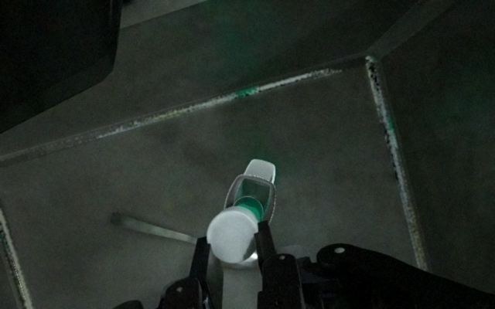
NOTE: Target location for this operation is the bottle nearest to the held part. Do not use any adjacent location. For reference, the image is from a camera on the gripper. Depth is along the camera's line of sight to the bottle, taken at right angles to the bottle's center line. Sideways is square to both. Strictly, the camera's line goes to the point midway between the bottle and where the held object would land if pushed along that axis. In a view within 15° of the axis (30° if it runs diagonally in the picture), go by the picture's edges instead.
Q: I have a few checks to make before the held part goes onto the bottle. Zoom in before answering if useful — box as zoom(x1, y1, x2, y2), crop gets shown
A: zoom(190, 140, 310, 260)
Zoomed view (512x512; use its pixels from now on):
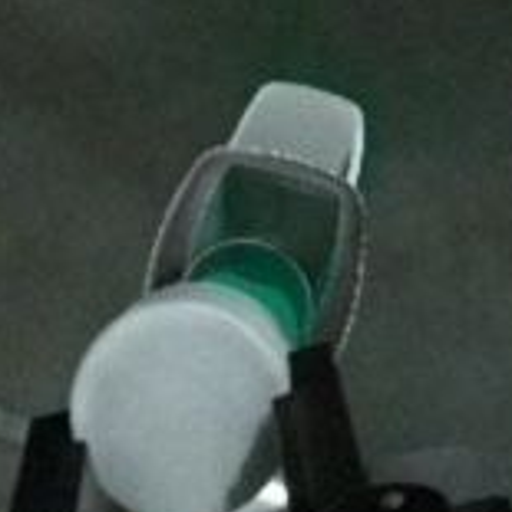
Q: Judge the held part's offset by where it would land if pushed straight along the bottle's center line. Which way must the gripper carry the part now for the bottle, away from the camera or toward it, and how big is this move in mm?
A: Away from the camera, 7.0 mm.
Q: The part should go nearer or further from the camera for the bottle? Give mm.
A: Further, 7.0 mm.
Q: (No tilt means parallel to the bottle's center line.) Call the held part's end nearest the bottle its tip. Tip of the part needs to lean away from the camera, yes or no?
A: No
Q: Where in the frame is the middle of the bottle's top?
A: (235, 332)
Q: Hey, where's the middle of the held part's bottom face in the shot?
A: (198, 383)
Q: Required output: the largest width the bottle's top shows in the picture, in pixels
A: 139
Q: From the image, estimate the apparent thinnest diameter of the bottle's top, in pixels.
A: 133
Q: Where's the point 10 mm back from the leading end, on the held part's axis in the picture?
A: (188, 399)
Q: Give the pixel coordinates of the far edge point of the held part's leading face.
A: (160, 479)
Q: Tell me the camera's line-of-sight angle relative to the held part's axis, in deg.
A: 11
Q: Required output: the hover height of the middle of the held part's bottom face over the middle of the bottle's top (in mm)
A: 48.3
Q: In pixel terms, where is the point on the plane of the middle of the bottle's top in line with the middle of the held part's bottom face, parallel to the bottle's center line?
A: (239, 284)
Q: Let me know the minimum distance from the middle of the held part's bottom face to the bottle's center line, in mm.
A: 7.3
